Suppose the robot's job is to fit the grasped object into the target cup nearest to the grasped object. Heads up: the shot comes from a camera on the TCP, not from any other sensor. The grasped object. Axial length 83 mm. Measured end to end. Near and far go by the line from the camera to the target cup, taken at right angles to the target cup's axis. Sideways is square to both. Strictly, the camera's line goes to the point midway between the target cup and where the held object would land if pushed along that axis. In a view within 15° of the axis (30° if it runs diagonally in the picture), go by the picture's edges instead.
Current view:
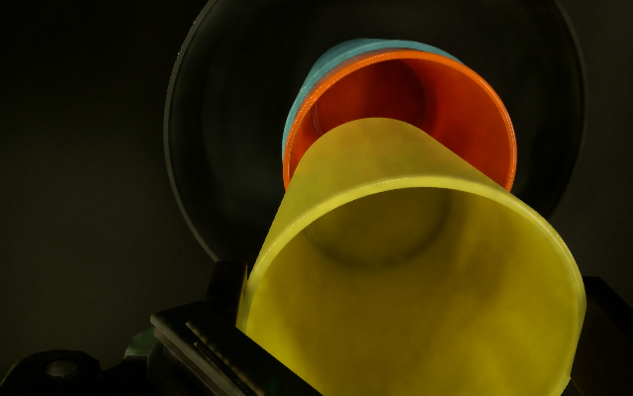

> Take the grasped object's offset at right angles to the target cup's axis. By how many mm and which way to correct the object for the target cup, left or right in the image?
12 mm right
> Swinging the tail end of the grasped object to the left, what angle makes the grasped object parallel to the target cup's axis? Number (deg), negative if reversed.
-2
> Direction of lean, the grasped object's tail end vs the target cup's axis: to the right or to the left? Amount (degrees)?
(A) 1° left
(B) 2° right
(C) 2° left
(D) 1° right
C
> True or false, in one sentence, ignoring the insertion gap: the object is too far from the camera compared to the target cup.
True, it is too far from the camera.
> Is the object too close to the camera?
No.
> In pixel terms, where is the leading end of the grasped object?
(372, 195)
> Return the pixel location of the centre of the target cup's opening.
(400, 169)
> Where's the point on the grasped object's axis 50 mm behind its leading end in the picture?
(392, 268)
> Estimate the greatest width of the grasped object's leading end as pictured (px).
165 px
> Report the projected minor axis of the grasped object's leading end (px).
150 px
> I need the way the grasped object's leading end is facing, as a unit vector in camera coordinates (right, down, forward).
[-0.03, -0.39, 0.92]
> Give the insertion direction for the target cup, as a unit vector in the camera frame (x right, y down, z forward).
[-0.07, -0.37, 0.93]
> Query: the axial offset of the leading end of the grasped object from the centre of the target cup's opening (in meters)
0.002 m
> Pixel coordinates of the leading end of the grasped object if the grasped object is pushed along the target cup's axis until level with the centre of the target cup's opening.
(371, 194)
